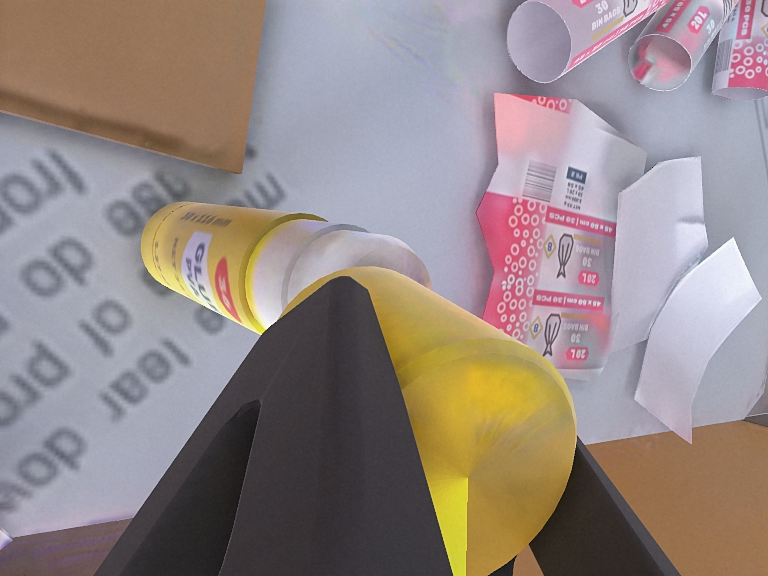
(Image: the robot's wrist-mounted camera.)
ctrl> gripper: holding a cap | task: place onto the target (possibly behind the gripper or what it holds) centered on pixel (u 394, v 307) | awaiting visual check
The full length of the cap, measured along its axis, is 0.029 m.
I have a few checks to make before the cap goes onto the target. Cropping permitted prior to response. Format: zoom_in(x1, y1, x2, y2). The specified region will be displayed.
zoom_in(160, 106, 630, 576)
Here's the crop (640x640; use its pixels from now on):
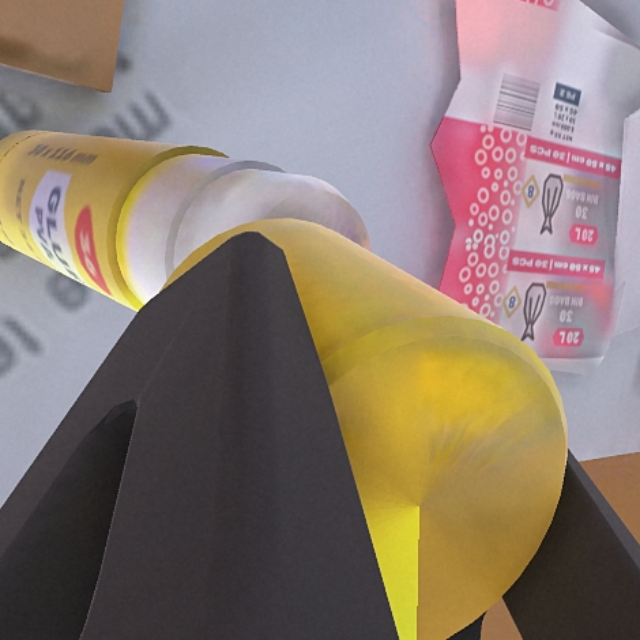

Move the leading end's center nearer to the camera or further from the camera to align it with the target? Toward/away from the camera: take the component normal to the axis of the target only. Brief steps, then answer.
Leading end at [271, 345], target at [319, 273]
Gap along the axis ≈ 3.8 mm
Pushed straight on, it lands at [251, 336]
Its miss has a component of 43.5 px nearer to the camera
Scale that way ≈ 7.51 px/mm
Offset = 43.5 / 7.51 = 5.8 mm
Final answer: Further

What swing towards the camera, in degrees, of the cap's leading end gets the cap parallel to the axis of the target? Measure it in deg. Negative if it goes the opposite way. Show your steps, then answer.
Leading end at [271, 345]
20 mm back along its center line: [359, 441]
If it were straight, that would be at [413, 407]
The difference has a component of 33.5 px nearer to the camera
At about 8.9 px/mm, that's 33.5 / 8.9 = 3.8 mm
Its tail end leans asin(3.8 / 20) = 11° that way, so its leading end points further from the camera
Final answer: 11

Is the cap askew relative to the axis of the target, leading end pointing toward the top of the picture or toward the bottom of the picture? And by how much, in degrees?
Up, 11°

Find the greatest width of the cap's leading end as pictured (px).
261 px

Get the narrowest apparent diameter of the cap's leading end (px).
226 px

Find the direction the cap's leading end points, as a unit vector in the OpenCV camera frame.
[-0.37, -0.25, 0.89]
